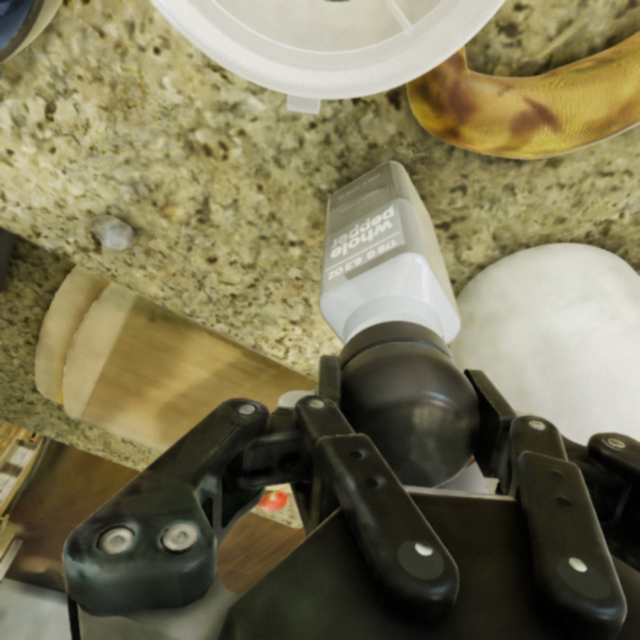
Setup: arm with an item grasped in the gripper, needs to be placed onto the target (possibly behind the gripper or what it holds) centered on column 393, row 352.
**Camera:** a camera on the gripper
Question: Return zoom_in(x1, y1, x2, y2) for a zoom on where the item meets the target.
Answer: zoom_in(290, 270, 540, 520)
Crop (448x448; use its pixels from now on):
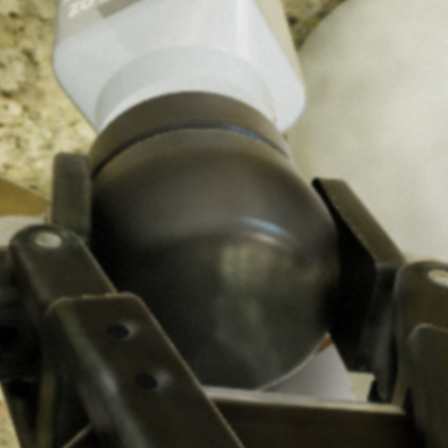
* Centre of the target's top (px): [186, 147]
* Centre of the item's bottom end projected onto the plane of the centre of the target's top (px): [182, 147]
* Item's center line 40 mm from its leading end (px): [209, 311]
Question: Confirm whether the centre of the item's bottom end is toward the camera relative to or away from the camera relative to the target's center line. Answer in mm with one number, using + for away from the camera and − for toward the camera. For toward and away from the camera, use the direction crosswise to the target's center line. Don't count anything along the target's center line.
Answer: 0
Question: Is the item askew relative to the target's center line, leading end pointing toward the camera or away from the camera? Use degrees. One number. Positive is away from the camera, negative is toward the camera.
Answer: +9
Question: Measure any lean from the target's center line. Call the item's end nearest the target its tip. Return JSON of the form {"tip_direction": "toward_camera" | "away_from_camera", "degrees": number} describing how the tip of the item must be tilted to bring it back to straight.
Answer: {"tip_direction": "toward_camera", "degrees": 9}
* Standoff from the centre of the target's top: 11 mm
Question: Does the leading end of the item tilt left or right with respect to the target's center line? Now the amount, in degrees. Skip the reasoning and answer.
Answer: Left, 3°
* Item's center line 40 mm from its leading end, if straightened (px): [202, 336]
